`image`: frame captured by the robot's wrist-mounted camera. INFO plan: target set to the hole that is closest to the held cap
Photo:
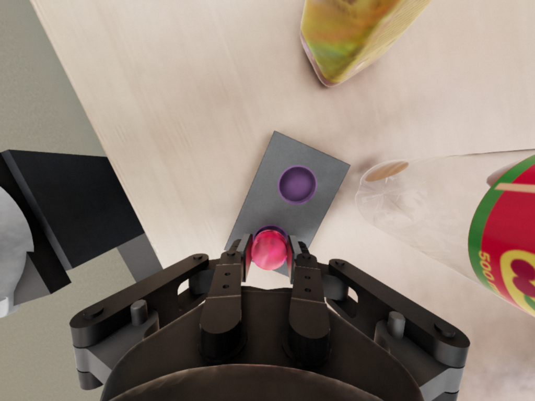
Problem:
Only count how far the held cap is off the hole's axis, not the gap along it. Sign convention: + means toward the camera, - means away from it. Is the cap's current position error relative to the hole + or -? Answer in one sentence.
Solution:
The error is +.
